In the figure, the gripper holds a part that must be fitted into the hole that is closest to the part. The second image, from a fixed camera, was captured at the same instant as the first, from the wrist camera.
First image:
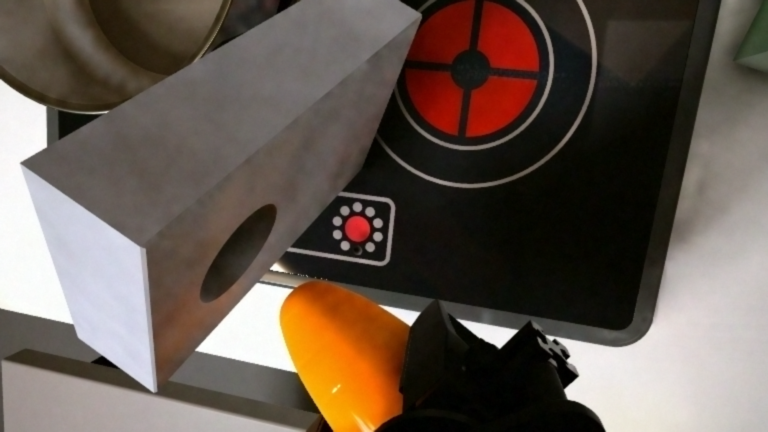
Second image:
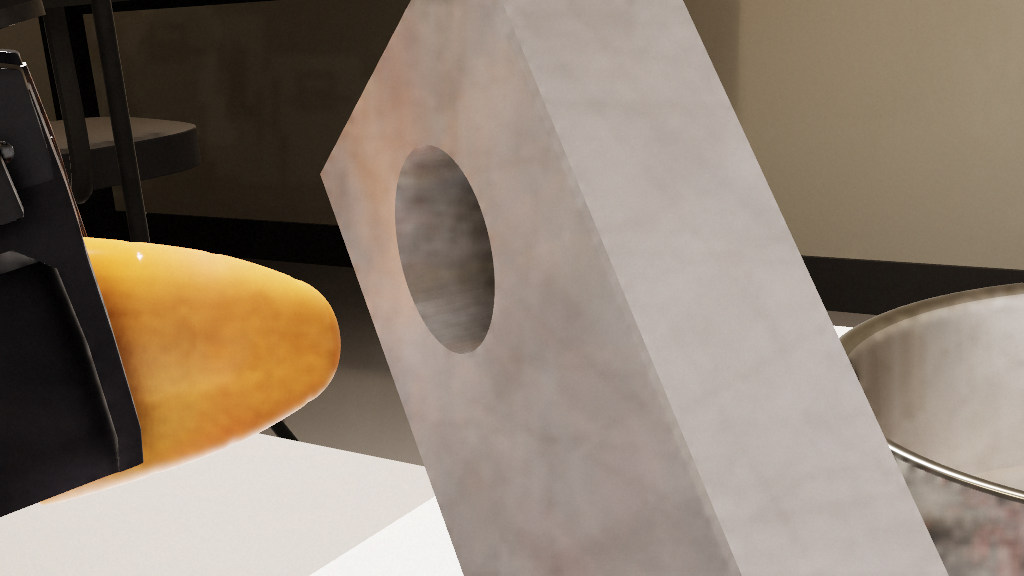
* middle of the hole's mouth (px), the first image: [240, 253]
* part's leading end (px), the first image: [291, 292]
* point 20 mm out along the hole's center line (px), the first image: [302, 295]
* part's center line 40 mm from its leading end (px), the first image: [392, 395]
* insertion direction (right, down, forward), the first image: [-0.83, -0.54, 0.10]
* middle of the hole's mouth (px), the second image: [441, 250]
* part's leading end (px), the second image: [338, 336]
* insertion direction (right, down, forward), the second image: [0.86, -0.20, 0.47]
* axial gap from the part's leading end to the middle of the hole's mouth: 14.9 mm
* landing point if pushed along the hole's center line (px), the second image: [428, 315]
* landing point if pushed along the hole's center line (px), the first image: [249, 263]

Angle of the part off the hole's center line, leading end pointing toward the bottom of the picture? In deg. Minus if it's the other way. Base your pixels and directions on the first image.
-11

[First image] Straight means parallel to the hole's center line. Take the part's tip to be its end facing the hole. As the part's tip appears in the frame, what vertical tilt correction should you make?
Tip tilted down

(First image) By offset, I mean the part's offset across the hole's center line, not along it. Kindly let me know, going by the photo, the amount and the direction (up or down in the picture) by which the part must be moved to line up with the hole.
Up, 0.9 mm

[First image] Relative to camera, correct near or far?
Near

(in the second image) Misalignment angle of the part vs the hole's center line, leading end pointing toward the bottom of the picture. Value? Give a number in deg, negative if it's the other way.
7

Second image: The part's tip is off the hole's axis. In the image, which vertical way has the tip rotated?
Down

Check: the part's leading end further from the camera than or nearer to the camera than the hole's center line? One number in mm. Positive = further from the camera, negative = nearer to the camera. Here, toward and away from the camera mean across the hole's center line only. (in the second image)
9.6

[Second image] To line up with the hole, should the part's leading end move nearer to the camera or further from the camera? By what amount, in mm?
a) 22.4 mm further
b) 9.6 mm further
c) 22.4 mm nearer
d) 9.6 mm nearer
d
